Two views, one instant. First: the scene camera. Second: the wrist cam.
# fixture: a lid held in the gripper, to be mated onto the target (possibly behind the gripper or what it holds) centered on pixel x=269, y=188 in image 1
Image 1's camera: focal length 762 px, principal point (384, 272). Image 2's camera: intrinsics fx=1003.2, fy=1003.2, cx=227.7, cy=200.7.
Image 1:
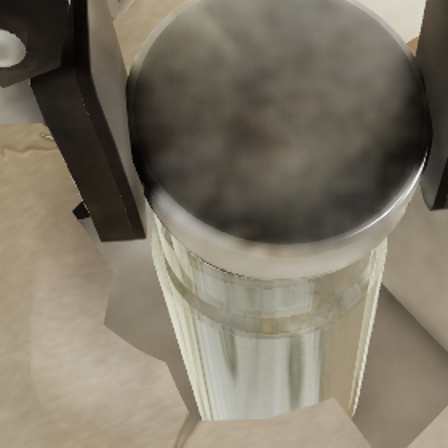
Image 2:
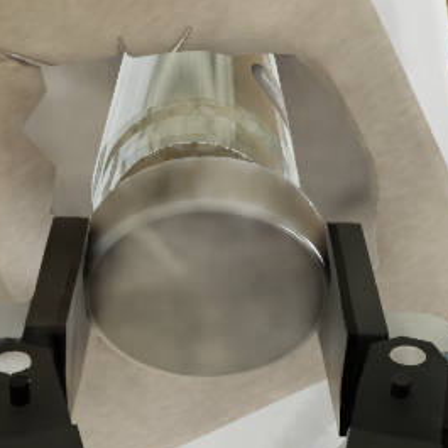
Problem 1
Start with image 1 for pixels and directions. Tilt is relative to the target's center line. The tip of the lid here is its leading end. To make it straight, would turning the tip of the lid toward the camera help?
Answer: Yes
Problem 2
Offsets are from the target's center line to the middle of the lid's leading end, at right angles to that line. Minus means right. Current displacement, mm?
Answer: -2.1 mm
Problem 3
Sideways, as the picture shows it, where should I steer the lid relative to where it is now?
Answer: Further left
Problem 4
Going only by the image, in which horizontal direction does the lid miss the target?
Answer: Rightward
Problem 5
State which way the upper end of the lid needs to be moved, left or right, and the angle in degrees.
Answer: Left, 2 degrees
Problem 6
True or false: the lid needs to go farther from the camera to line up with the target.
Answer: False
